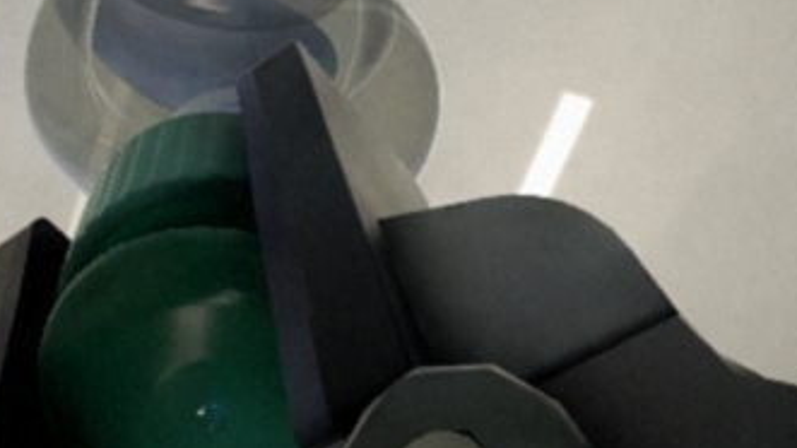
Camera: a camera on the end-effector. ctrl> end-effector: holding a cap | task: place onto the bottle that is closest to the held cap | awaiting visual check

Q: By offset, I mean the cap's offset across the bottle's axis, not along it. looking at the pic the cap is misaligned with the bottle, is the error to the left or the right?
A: to the left
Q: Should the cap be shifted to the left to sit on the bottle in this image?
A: No
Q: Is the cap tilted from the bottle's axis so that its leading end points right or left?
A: Right
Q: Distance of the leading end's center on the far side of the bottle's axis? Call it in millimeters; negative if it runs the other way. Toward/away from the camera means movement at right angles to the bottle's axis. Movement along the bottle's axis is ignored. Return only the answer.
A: -2
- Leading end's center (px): [223, 242]
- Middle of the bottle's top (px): [239, 173]
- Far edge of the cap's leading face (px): [235, 365]
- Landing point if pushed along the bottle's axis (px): [218, 161]
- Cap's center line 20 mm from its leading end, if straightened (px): [233, 393]
